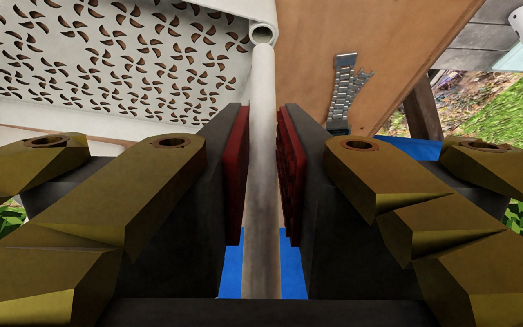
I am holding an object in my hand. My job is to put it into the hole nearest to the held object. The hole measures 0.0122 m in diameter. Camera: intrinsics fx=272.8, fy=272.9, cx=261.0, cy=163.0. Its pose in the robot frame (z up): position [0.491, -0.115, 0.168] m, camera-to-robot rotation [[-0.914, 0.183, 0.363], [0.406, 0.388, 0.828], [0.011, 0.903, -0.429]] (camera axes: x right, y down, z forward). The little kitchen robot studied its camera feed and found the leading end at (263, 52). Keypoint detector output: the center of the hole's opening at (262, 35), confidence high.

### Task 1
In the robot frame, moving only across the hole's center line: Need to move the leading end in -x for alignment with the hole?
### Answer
no
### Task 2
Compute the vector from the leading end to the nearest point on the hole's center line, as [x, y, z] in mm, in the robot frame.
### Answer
[2.6, 5.1, 0.0]
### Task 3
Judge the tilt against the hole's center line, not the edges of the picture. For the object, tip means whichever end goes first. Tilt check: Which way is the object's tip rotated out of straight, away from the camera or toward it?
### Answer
The tip is rotated 9° away from the camera.
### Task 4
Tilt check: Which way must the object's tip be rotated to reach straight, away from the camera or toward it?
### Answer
The tip must be rotated 9° toward the camera.
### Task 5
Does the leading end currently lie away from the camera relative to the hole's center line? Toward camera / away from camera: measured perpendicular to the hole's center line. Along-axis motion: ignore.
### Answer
no
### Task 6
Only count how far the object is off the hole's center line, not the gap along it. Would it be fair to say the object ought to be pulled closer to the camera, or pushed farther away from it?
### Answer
pushed
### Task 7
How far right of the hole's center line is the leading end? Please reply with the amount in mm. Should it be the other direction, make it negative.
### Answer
0.4
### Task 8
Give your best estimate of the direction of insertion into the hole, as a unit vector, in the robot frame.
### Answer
[0.00, 0.00, -1.00]
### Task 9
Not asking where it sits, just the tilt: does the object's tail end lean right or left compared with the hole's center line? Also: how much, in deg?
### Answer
left, 1 degree
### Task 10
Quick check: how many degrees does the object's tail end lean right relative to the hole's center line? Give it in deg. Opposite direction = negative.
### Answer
-1
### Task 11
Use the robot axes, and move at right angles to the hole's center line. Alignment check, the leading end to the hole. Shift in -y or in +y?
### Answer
+y
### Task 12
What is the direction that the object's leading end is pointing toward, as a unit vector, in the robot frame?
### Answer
[0.04, 0.15, -0.99]
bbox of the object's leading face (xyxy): [252, 42, 274, 62]
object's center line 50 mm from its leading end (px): (262, 119)
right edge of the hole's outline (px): (272, 35)
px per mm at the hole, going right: 1.7
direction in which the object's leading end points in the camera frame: [0.01, -0.83, 0.56]
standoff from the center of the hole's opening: 20.4 mm
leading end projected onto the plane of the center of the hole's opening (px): (262, 27)
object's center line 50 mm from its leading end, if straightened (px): (264, 130)
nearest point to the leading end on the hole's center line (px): (262, 60)
